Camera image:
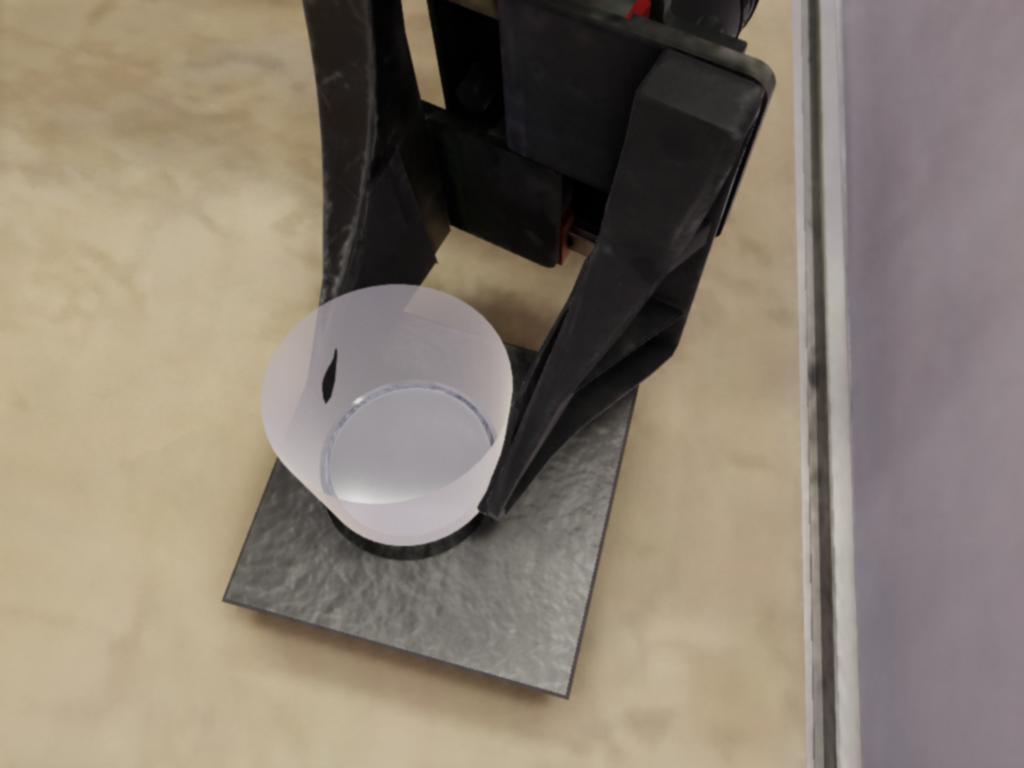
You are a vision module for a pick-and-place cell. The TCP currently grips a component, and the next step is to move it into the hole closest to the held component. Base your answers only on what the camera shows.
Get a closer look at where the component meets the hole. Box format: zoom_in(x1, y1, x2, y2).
zoom_in(250, 350, 550, 650)
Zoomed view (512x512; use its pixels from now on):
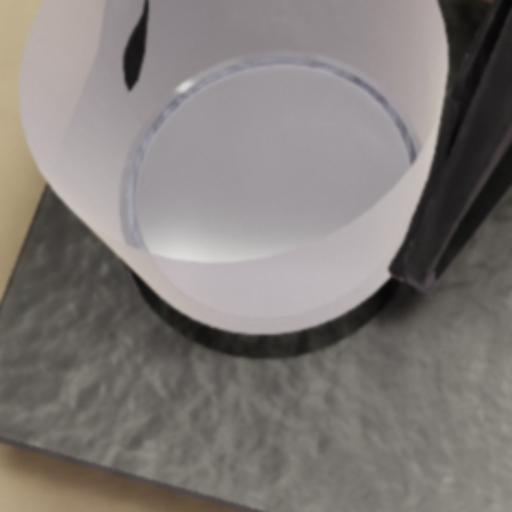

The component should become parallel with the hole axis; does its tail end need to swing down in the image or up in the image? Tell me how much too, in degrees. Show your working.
Bottom at (274, 187)
30 mm back along its center line: (250, 109)
If it were straight, that would be at (273, 147)
The difference has a component of 38.5 px up in the image
At about 6.36 px/mm, that's 38.5 / 6.36 = 6.1 mm
Its tail end leans asin(6.1 / 30) = 12° that way, so its bottom points down in the image
Final answer: 12° down

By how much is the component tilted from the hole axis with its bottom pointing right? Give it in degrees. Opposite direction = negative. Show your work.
Bottom at (274, 187)
30 mm back along its center line: (250, 109)
If it were straight, that would be at (273, 147)
The difference has a component of 24.8 px left
At about 6.63 px/mm, that's 24.8 / 6.63 = 3.7 mm
Its tail end leans asin(3.7 / 30) = 7° that way, so its bottom points right
Final answer: 7
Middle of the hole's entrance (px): (271, 201)
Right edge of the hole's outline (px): (424, 204)
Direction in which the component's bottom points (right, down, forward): [0.00, 0.49, 0.87]

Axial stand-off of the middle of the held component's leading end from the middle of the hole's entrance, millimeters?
Hard to tell from nearly end-on: about 0 to 18 mm. A side view would help.
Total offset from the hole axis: 0.8 mm
